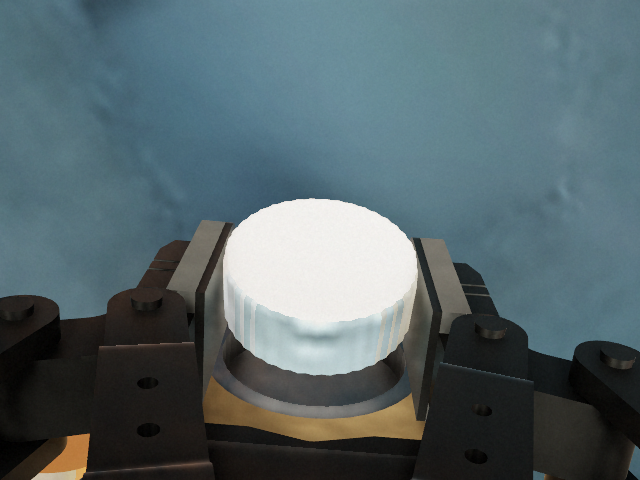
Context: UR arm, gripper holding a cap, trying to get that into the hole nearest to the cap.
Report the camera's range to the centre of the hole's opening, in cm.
17.3 cm
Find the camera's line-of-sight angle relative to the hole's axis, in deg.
59°
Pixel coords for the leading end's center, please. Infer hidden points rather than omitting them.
(317, 304)
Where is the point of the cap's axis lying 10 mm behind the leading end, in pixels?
(320, 268)
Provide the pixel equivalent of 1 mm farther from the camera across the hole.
2.2
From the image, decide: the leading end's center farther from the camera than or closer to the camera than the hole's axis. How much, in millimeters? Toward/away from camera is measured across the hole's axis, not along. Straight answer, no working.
Closer, 11.5 mm
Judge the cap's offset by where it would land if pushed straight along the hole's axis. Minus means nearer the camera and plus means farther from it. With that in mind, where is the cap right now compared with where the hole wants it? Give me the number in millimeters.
-11.5 mm
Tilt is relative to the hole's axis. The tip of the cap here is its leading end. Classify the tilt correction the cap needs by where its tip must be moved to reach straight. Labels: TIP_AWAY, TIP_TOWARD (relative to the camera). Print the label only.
TIP_TOWARD
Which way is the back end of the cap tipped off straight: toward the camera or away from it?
The back end is tipped toward the camera.
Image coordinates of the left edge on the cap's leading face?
(224, 296)
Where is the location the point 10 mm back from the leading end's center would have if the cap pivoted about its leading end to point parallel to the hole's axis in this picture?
(321, 261)
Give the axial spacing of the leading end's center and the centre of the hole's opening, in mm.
18.4 mm
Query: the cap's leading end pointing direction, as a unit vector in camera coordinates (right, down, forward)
[-0.06, 0.78, 0.62]
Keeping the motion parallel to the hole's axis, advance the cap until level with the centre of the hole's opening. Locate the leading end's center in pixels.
(311, 379)
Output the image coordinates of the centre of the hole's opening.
(314, 352)
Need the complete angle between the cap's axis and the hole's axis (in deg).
16°
